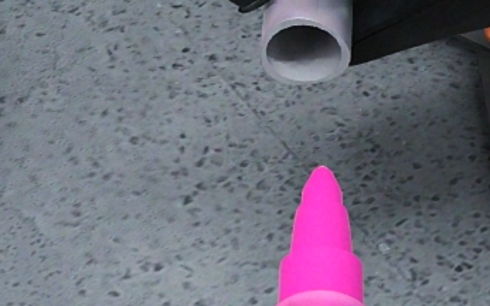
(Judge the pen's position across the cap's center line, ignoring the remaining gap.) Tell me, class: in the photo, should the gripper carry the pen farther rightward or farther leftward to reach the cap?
It should carry it farther leftward.
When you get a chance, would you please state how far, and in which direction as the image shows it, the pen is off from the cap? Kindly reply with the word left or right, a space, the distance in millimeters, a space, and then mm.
right 4 mm
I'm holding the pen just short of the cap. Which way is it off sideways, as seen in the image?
Right.
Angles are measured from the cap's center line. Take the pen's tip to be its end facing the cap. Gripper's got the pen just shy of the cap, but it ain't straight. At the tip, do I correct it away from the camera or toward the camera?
Away
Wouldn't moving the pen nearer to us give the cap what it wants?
No
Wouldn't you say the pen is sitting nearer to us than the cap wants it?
Yes
